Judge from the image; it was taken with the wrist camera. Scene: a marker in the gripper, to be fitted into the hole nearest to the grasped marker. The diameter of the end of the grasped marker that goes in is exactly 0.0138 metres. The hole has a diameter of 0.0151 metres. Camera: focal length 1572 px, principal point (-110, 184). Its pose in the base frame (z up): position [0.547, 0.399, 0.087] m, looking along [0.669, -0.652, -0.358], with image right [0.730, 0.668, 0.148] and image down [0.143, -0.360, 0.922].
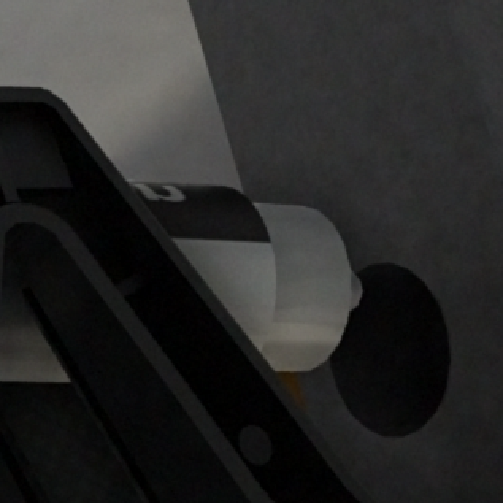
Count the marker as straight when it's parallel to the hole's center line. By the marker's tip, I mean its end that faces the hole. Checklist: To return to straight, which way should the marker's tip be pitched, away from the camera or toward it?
The tip should be pitched 2° away from the camera.
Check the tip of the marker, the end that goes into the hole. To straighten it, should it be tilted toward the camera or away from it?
Away from it
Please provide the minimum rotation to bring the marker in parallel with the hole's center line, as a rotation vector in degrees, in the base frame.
[-1, 3, -1]
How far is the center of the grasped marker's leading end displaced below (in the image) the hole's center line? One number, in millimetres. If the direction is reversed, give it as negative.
-5.1
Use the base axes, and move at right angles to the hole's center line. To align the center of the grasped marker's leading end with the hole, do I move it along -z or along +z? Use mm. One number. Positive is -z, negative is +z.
-4.4
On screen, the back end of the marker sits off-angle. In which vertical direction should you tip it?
Down
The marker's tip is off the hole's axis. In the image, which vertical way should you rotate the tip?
Up
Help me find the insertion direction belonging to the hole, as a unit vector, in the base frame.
[0.94, 0.34, 0.00]
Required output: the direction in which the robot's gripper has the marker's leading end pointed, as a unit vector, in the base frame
[0.94, 0.35, 0.06]
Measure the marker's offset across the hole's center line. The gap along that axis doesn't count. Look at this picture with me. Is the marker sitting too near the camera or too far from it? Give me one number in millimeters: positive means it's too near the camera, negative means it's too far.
+1.6 mm
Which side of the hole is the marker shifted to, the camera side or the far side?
The camera side, 1.6 mm.
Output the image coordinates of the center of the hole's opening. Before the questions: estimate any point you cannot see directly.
(386, 349)
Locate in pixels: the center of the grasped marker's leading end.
(356, 290)
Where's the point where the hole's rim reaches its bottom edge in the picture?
(391, 438)
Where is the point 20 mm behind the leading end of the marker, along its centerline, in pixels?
(155, 282)
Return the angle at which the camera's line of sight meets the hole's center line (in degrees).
49 degrees
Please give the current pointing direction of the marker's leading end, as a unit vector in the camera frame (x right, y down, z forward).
[0.92, 0.06, 0.38]
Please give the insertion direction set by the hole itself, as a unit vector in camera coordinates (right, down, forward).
[0.91, 0.01, 0.41]
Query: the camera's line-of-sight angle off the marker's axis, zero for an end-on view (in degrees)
51 degrees
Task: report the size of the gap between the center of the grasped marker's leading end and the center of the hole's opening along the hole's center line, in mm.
4.3 mm
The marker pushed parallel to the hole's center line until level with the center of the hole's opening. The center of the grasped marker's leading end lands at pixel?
(395, 290)
